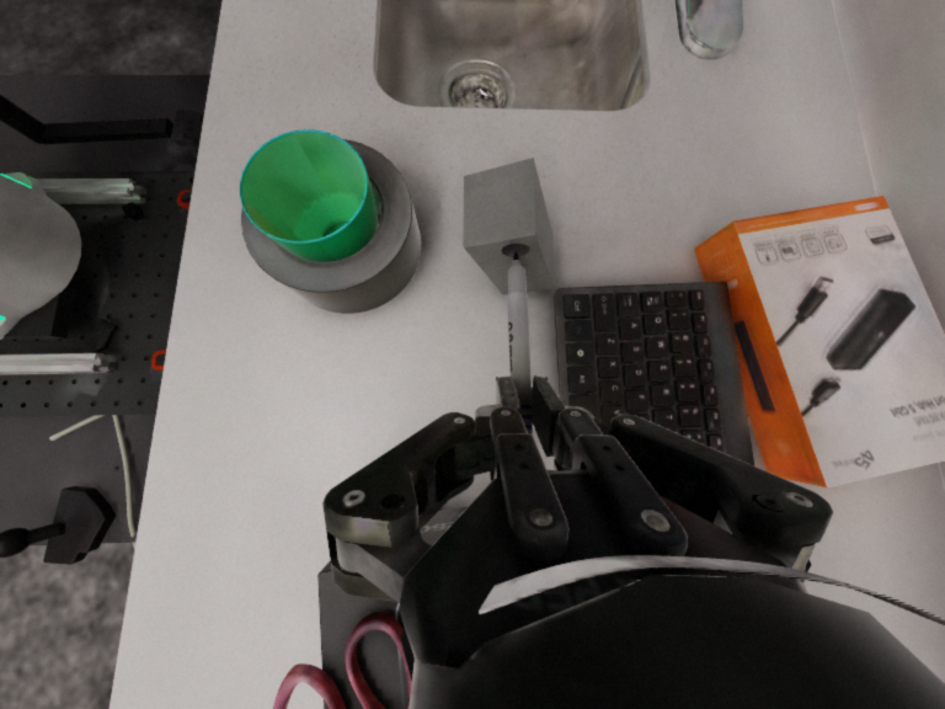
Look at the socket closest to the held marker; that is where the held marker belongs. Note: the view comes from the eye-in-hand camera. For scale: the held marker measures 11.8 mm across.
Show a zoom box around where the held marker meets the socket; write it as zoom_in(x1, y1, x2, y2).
zoom_in(470, 190, 600, 320)
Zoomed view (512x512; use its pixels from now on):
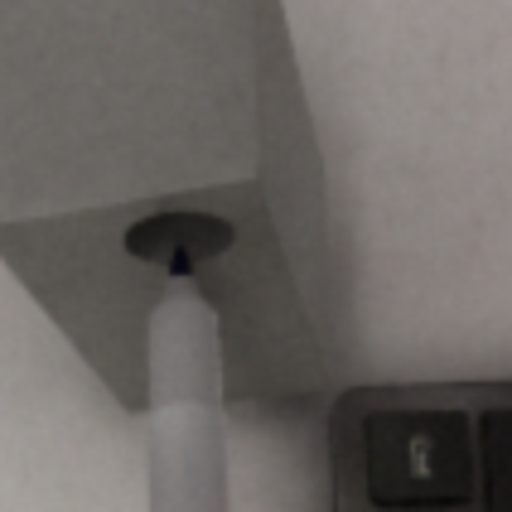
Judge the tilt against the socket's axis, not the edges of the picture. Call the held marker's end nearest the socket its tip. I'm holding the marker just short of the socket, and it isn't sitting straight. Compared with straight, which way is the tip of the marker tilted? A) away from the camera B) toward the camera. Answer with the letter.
A
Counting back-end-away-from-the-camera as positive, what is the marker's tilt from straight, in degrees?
-7 degrees
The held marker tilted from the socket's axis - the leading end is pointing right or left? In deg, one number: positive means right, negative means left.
-1
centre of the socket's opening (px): (179, 239)
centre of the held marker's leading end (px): (179, 244)
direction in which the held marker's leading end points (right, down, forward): [0.00, -0.96, 0.28]
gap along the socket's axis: 1 mm
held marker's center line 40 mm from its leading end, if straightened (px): (183, 494)
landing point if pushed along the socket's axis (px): (179, 238)
